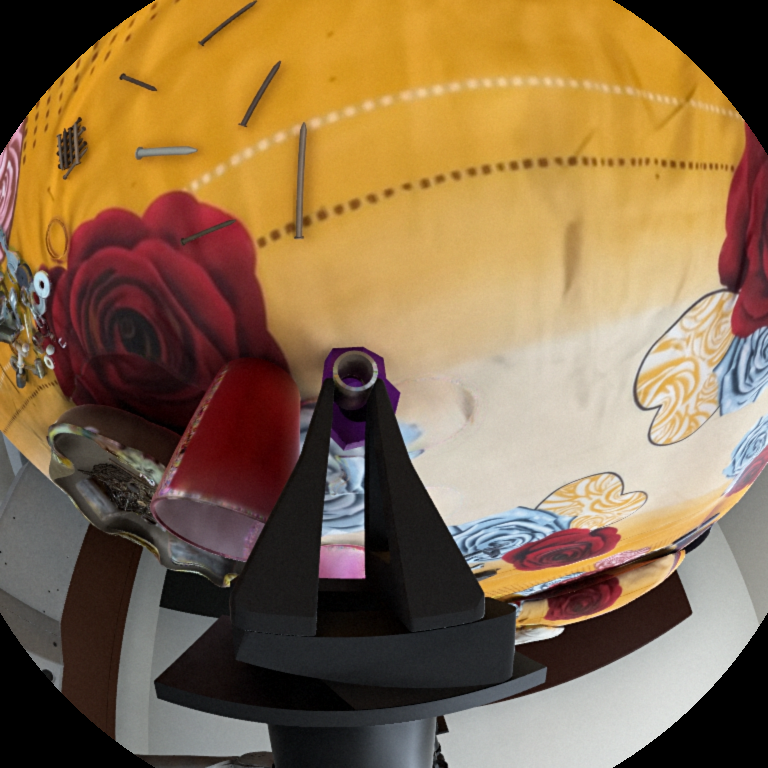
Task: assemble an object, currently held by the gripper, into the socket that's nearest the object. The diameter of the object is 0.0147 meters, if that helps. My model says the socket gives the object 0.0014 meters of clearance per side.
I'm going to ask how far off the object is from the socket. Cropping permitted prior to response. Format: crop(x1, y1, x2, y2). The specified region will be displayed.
crop(300, 340, 420, 460)
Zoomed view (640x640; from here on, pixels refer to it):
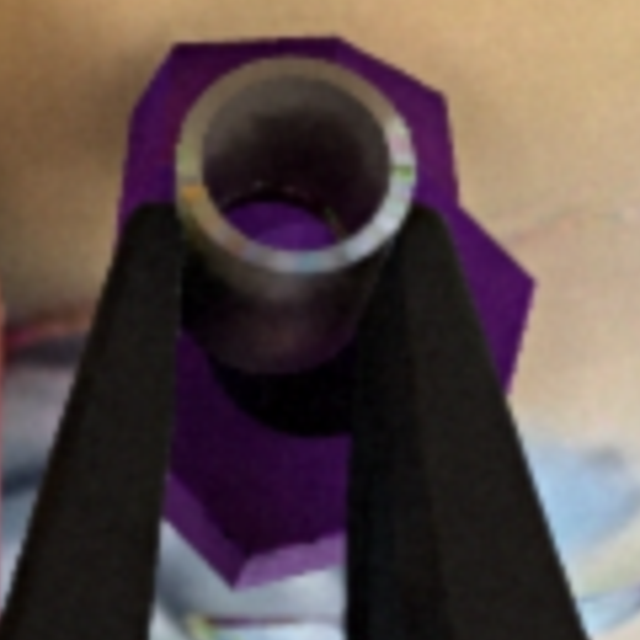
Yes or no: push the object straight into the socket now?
No. Tilt the object's rear end 4° to the near side, pivoting on its leading end. Shift the object 4.3 mm right. Then push it straight in.
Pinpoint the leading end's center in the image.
(270,278)
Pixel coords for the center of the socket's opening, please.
(314,329)
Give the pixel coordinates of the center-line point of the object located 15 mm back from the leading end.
(289,194)
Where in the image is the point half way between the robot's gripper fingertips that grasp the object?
(278,237)
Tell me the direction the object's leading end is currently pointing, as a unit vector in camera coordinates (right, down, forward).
[-0.18, 0.38, 0.91]
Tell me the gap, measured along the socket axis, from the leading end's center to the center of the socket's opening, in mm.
10.5 mm
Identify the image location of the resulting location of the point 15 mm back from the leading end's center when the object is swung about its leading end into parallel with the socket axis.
(286,210)
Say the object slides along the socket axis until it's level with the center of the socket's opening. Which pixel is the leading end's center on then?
(260,317)
